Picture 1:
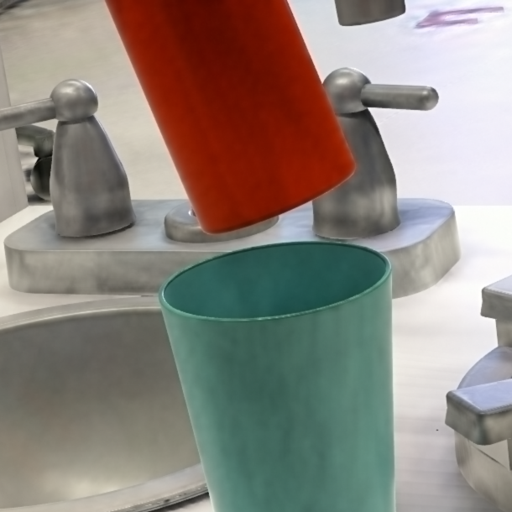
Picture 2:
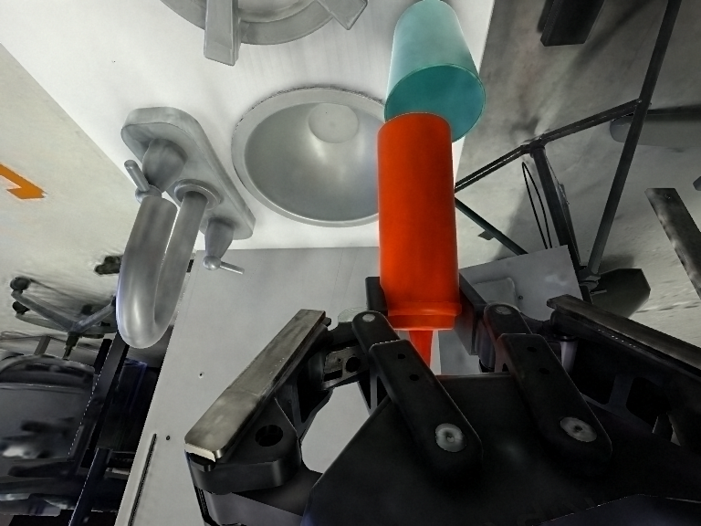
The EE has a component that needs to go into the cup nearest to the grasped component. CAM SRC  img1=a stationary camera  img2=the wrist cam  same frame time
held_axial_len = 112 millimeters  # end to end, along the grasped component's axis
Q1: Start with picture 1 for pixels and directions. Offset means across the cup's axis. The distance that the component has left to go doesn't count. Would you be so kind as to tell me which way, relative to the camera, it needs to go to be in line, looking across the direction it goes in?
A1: Toward the camera
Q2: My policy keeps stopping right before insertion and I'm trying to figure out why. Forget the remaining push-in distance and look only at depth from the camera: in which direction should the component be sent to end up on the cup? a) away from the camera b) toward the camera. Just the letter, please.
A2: b
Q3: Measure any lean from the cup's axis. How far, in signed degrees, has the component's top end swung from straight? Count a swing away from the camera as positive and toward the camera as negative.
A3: +7°
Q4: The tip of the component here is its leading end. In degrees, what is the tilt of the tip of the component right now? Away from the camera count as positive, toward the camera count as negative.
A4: -7°
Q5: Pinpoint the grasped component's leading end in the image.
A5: (280, 201)
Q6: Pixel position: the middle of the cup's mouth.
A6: (274, 278)
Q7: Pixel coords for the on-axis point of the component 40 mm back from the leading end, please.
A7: (205, 24)
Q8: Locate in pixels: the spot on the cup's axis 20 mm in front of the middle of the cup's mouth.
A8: (261, 185)
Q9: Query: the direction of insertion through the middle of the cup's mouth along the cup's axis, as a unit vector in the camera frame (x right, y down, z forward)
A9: [0.14, 0.93, 0.33]
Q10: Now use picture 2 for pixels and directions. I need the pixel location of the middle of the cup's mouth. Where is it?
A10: (433, 111)
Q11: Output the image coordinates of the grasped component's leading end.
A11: (413, 133)
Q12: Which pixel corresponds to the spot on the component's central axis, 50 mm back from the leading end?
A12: (416, 233)
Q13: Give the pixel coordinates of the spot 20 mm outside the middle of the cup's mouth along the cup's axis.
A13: (436, 140)
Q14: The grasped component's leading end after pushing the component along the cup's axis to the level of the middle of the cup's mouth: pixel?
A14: (412, 114)
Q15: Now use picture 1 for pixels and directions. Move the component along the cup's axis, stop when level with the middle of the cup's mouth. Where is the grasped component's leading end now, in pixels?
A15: (288, 261)
